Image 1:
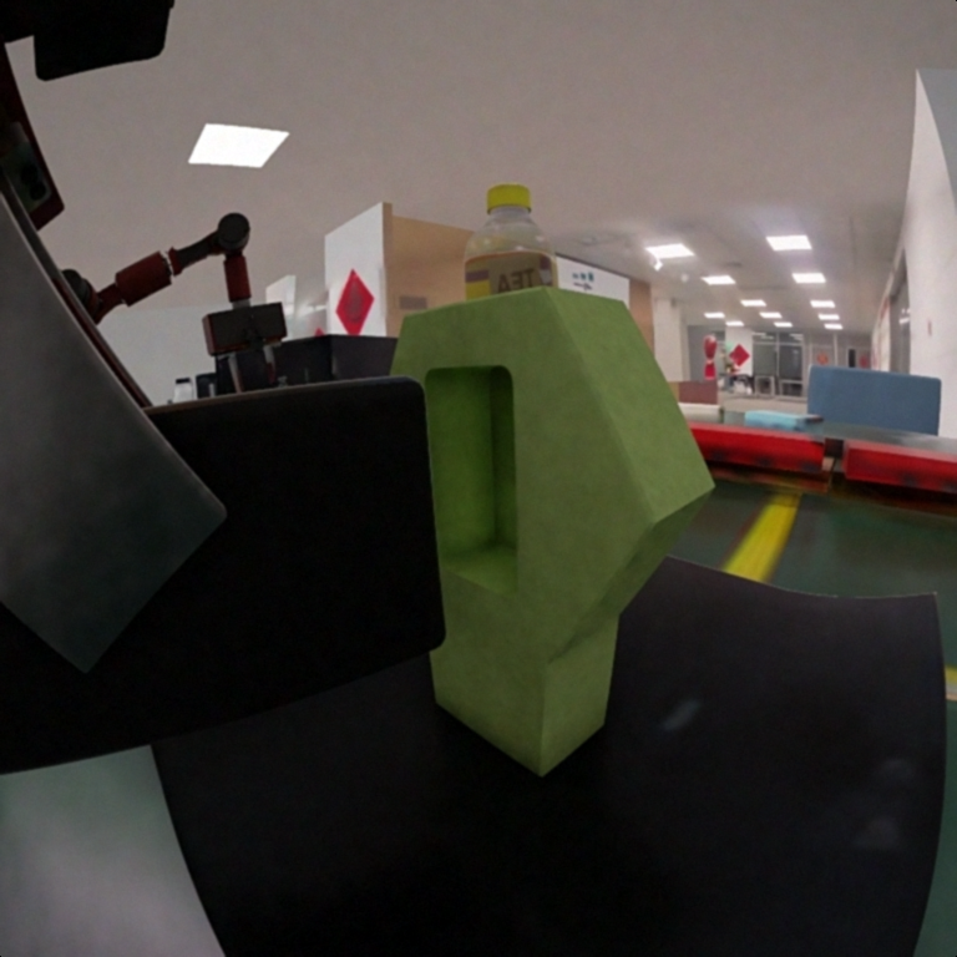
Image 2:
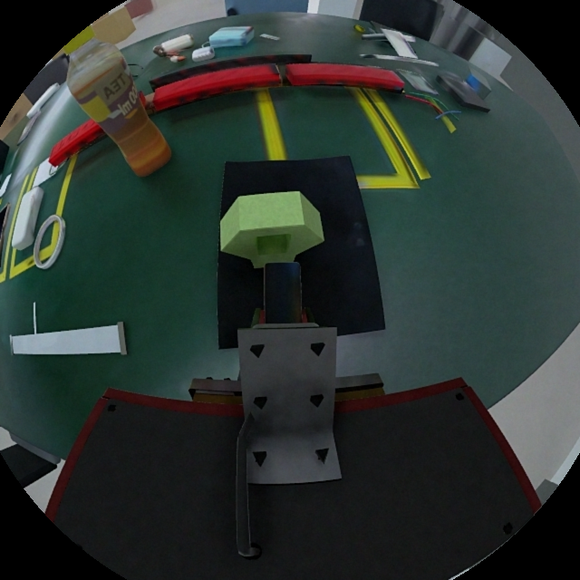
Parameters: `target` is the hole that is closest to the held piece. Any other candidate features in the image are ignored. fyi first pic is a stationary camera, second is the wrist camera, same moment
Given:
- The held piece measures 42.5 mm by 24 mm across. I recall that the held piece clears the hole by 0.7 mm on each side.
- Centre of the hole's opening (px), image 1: [468, 480]
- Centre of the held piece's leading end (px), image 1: [404, 507]
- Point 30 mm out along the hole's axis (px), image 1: [326, 516]
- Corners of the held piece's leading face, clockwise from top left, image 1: [364, 381], [431, 376], [453, 645], [388, 595]
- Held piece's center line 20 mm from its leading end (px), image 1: [286, 535]
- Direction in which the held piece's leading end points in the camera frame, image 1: [0.80, -0.18, 0.57]
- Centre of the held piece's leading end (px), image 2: [281, 268]
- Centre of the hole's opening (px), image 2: [272, 245]
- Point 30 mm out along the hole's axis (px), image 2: [276, 284]
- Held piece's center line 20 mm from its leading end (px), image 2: [282, 295]
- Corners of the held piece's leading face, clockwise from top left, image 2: [264, 261], [299, 261], [295, 273], [267, 274]
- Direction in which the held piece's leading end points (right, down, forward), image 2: [-0.02, -0.99, 0.12]
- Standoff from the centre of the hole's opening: 18.1 mm
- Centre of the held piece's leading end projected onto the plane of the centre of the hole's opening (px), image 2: [279, 245]
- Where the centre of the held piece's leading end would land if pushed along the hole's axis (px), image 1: [485, 485]
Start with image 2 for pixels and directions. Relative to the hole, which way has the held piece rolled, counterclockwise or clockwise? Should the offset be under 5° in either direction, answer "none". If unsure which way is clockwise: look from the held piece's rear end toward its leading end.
none
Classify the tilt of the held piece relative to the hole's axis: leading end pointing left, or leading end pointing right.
Right
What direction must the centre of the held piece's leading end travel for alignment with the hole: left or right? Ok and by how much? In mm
4.9 mm left
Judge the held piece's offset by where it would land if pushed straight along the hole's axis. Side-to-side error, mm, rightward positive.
4.9 mm
